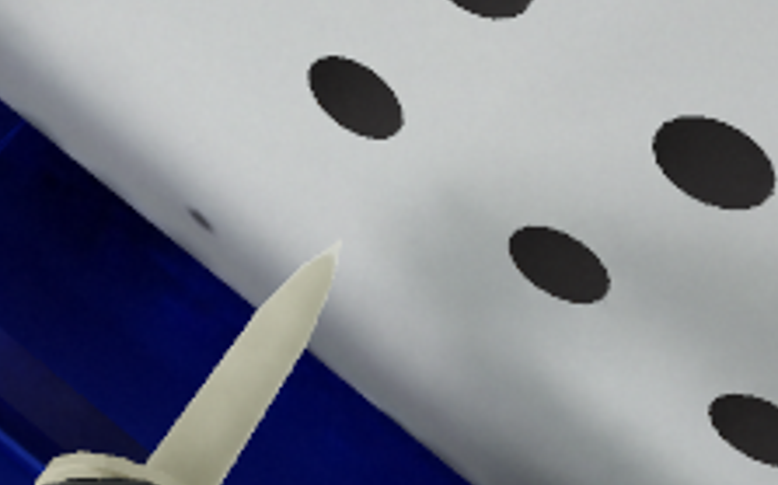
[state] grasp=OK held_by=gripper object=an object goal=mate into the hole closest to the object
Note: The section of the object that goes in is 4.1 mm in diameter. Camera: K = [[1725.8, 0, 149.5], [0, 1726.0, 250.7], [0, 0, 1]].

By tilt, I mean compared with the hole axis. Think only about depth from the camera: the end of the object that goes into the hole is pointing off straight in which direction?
Away from the camera
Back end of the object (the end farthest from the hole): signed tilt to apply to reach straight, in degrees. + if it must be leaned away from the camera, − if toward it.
2°
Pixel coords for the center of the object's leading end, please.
(342, 237)
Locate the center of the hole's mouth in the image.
(355, 98)
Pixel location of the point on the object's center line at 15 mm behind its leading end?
(258, 362)
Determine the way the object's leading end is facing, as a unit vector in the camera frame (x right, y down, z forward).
[0.52, -0.71, 0.48]
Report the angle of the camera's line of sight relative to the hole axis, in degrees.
55
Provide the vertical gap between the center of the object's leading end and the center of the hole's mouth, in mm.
13
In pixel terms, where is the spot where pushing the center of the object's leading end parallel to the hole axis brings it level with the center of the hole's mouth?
(415, 138)
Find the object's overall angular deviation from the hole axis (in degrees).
3
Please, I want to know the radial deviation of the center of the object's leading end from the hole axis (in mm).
7
